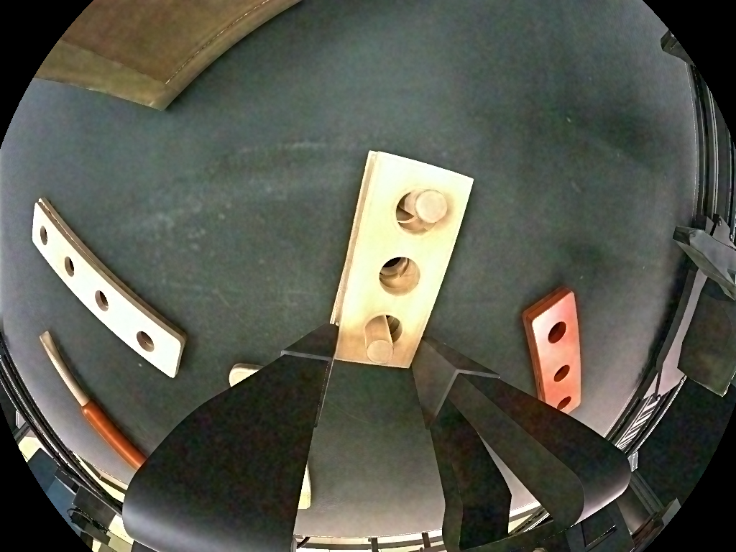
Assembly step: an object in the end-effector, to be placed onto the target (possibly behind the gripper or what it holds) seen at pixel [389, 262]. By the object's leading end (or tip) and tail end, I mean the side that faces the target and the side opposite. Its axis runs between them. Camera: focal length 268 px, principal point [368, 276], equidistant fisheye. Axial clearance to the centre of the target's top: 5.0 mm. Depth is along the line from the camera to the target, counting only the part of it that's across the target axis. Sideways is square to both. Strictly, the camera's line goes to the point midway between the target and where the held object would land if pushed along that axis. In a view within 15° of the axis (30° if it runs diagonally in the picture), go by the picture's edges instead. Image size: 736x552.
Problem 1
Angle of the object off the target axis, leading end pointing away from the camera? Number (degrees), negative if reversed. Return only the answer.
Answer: -4
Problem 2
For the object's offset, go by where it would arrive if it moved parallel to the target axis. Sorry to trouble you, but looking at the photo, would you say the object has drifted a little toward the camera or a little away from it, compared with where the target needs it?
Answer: away
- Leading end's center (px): [395, 272]
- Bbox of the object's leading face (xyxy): [333, 152, 466, 359]
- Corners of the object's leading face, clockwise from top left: [376, 152], [466, 177], [406, 359], [333, 350]
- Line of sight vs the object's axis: 25°
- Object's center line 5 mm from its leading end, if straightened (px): [398, 277]
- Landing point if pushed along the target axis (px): [393, 267]
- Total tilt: 4°
